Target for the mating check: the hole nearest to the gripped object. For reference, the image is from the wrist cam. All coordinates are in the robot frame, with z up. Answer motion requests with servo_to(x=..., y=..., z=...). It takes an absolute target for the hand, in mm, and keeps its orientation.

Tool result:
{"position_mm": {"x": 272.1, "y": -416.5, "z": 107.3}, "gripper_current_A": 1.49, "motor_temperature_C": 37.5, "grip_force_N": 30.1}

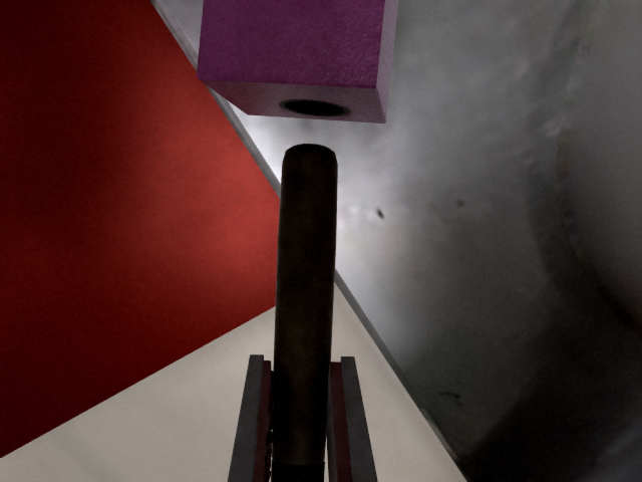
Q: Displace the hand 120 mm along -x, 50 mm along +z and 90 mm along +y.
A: servo_to(x=152.1, y=-326.5, z=157.3)
